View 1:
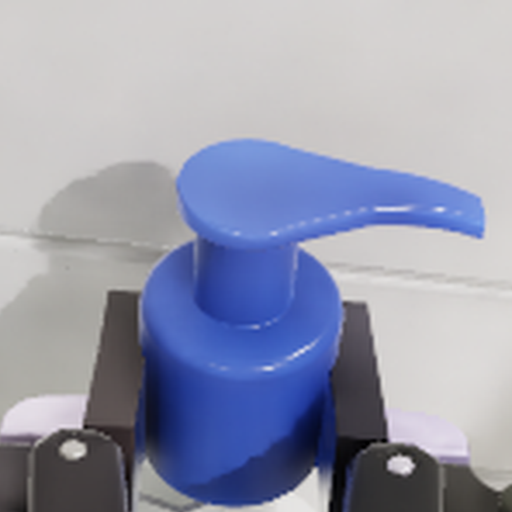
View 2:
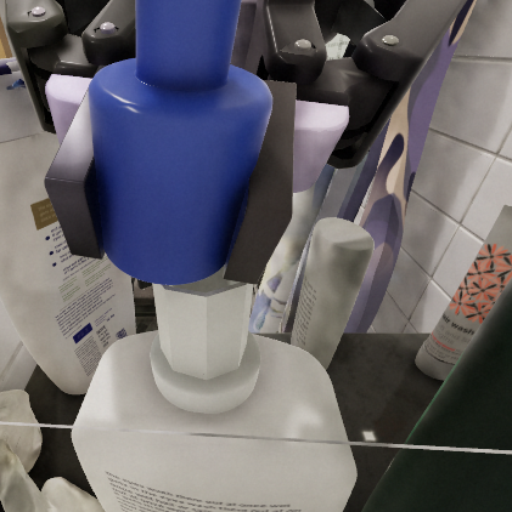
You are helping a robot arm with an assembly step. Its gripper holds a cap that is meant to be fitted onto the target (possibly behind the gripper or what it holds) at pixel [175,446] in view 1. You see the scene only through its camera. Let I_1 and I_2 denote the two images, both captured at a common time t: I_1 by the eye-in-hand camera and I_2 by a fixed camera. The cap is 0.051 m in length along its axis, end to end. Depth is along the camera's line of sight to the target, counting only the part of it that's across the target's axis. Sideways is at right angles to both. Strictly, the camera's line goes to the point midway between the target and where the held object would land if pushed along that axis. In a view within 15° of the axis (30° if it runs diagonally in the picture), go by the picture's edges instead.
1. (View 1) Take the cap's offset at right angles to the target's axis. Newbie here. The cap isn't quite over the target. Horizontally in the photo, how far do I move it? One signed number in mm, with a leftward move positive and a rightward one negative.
+7.7 mm
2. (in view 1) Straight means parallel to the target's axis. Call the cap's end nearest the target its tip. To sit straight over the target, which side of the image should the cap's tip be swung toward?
Left
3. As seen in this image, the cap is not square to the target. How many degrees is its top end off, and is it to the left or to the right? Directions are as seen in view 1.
12.8 degrees, to the left
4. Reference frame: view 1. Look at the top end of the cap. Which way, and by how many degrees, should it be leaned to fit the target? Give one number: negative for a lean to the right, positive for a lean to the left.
-12.8°
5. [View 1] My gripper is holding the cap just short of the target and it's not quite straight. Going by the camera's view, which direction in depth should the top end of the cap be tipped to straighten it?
Toward the camera
